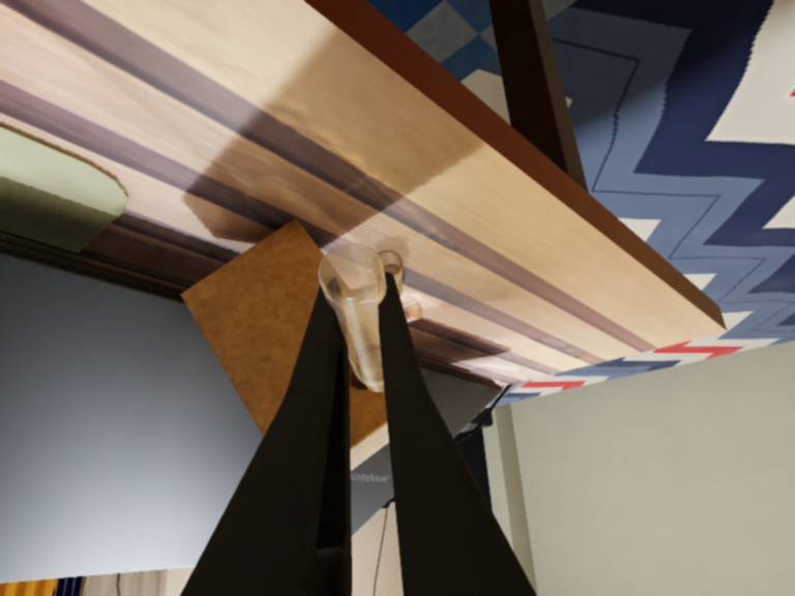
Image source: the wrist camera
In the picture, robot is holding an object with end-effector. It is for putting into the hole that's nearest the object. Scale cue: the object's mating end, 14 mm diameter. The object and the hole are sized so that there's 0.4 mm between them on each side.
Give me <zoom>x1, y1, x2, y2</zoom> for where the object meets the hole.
<zoom>310, 310, 470, 470</zoom>
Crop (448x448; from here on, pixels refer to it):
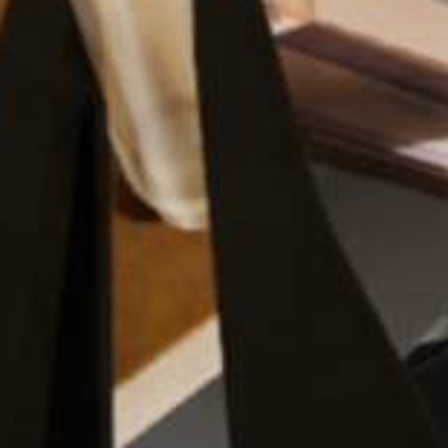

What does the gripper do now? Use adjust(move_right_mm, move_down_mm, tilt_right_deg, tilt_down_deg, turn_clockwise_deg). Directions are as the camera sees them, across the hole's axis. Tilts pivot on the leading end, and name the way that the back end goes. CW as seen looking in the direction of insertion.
adjust(-7.0, -5.5, -4, 5, 0)
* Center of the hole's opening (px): (151, 163)
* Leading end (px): (195, 186)
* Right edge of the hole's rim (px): (210, 161)
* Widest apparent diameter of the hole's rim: 121 px
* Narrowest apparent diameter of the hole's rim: 113 px
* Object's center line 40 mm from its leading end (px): (159, 41)
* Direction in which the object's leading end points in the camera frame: [0.05, 0.47, 0.88]
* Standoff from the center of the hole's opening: 9 mm
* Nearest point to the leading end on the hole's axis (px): (137, 142)
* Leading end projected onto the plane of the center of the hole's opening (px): (206, 205)
